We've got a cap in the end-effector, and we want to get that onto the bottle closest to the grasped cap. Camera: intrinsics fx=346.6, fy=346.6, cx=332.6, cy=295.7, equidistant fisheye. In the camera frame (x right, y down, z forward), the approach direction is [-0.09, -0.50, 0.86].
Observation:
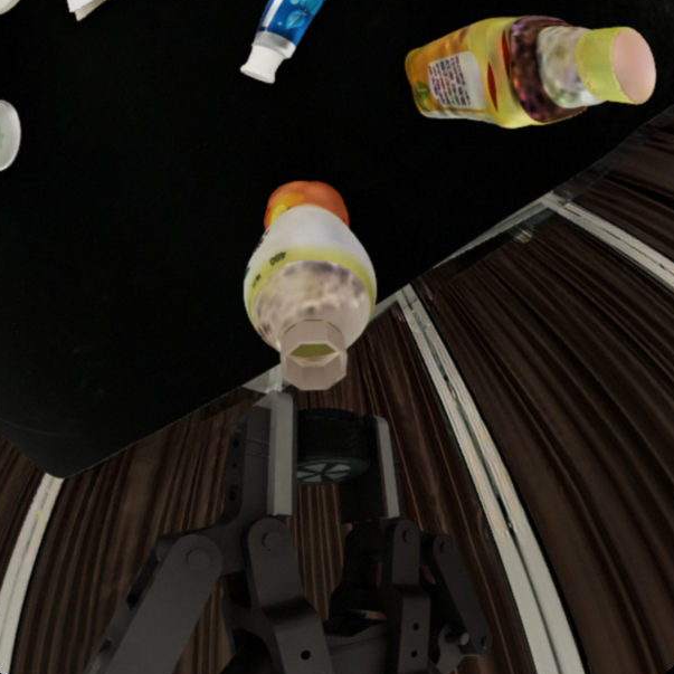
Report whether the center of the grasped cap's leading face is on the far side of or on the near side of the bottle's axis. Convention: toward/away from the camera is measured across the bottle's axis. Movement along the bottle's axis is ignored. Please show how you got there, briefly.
Leading end at [316, 429], bottle at [313, 367]
Gap along the axis ≈ 20.9 mm
Pushed straight on, it lands at [313, 386]
Its miss has a component of 19.9 px to the far side
Scale that way ≈ 1.92 px/mm
Offset = 19.9 / 1.92 = 10.4 mm
=> far side
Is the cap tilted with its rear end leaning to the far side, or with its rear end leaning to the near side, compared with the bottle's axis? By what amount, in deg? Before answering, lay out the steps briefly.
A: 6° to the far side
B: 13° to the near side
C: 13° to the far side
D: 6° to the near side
Leading end at [316, 429]
10 mm back along its center line: [319, 456]
If it were straight, that would be at [318, 453]
The difference has a component of 3.7 px to the far side
At about 1.67 px/mm, that's 3.7 / 1.67 = 2.2 mm
Its rear end leans asin(2.2 / 10) = 13° that way, so its leading end points to the near side
=> C
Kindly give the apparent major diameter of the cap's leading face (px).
93 px
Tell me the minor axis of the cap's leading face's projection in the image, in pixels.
39 px
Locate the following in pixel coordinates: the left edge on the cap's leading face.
[270, 432]
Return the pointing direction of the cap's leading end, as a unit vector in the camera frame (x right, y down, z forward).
[-0.12, -0.68, 0.73]
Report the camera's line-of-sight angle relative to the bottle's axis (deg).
42°
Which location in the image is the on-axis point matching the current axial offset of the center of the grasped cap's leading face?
[316, 409]
